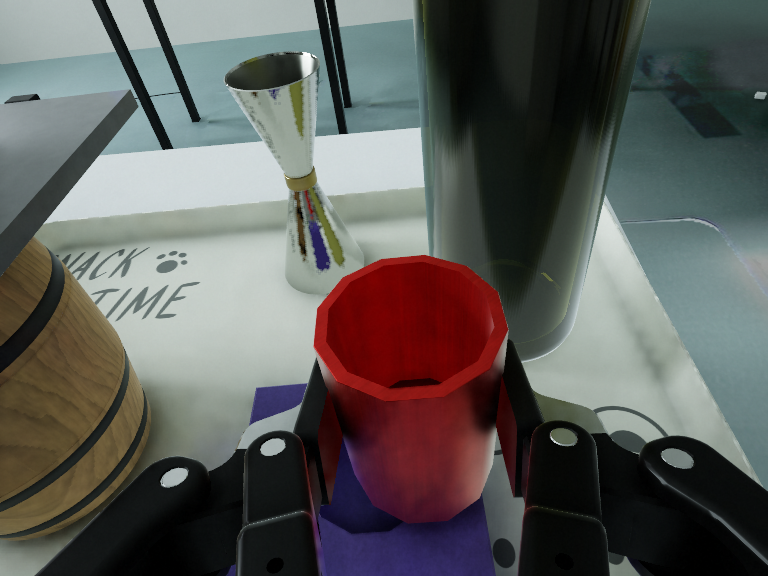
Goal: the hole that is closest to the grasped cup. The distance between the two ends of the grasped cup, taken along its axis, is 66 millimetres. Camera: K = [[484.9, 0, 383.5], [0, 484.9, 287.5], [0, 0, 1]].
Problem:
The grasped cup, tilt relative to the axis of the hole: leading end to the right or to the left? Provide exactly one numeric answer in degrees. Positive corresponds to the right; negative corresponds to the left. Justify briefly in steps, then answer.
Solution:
Leading end at (421, 452)
50 mm back along its center line: (412, 359)
If it were straight, that would be at (410, 360)
The difference has a component of 1.8 px to the right
At about 3.91 px/mm, that's 1.8 / 3.91 = 0.5 mm
Its top leans asin(0.5 / 50) = 1° that way, so its leading end points to the left
Final answer: -1
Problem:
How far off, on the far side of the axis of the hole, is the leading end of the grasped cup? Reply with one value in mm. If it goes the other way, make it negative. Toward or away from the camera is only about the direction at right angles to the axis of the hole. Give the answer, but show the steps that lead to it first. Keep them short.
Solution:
Leading end at (421, 452), hole at (370, 463)
Gap along the axis ≈ 8.8 mm
Pushed straight in, it lands at (423, 464)
Its miss has a component of 12.4 px nearer to the camera
Scale that way ≈ 2.8 px/mm
Offset = 12.4 / 2.8 = 4.4 mm
Final answer: -4.4
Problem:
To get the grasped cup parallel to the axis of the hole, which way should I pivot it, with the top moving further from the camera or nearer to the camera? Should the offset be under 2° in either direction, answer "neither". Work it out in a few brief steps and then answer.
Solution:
If it were straight, the grasped cup would be seen about 26° from end-on
It's seen about 27° from end-on
Its top leans 27 - 26 = 1° further from the camera, so its leading end points nearer to the camera
Final answer: neither
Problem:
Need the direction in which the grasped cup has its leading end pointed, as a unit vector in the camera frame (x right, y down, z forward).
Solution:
[0.10, 0.71, 0.70]
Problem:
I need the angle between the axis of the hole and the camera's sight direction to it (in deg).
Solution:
26
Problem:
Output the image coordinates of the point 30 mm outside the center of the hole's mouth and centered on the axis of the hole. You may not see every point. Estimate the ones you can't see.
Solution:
(357, 418)
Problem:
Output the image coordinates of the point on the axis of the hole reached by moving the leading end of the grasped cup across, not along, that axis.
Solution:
(366, 451)
